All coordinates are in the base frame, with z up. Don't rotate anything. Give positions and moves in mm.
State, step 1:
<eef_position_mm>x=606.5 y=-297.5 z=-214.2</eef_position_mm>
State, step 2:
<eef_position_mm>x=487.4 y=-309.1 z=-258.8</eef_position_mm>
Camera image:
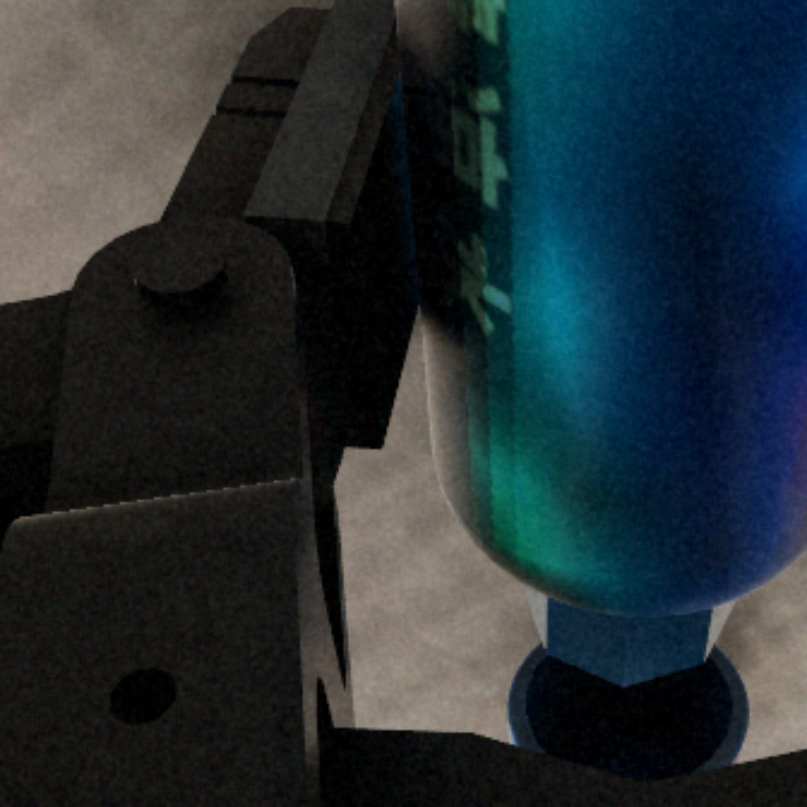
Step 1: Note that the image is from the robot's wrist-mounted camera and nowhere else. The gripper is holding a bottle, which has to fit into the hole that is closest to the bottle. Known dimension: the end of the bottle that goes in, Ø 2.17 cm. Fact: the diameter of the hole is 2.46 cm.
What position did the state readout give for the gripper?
x=487.4 y=-309.1 z=-258.8
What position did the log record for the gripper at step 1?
x=606.5 y=-297.5 z=-214.2
